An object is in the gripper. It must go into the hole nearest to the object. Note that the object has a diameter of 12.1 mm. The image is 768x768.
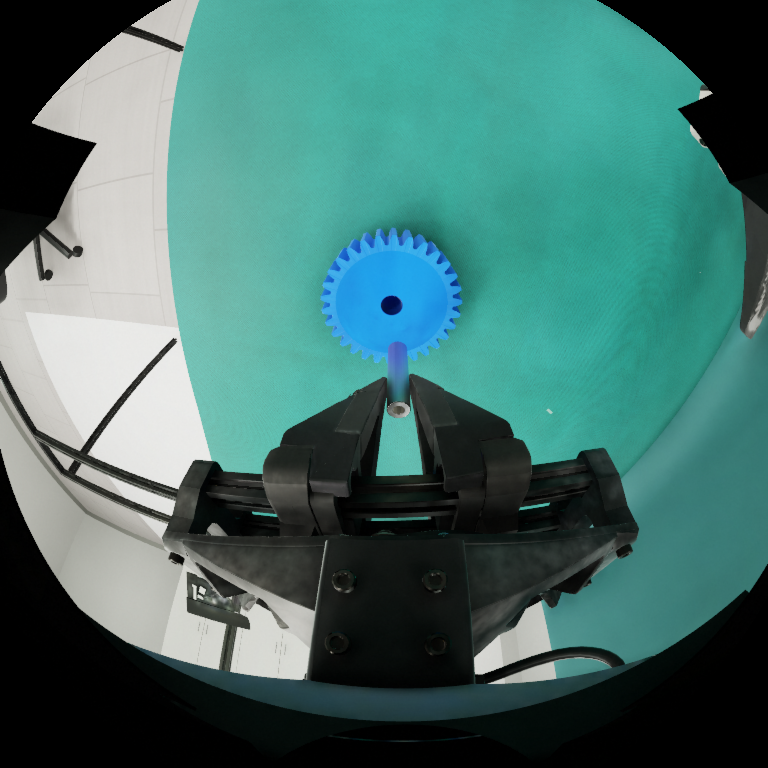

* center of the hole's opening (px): x=391, y=305
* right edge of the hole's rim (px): x=402, y=305
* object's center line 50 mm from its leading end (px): x=398, y=405
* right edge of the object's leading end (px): x=407, y=348
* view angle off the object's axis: 34.5°
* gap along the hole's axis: 27.7 mm
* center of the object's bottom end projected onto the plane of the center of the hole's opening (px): x=396, y=328
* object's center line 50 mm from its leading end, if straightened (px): x=400, y=401

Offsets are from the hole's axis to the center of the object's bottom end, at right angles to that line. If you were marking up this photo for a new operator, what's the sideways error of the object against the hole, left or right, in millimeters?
Right, 2.4 mm

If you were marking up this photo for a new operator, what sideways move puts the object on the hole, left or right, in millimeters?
Left, 2.4 mm

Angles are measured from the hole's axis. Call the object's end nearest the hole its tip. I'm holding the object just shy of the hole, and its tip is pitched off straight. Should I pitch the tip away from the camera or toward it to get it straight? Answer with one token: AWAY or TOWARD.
AWAY

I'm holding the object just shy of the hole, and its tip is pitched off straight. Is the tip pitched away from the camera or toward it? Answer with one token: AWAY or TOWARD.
TOWARD

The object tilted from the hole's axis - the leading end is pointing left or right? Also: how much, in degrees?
right, 1.1°

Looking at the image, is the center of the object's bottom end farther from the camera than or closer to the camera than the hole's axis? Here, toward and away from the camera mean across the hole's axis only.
farther

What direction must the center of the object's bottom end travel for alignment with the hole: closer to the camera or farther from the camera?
closer
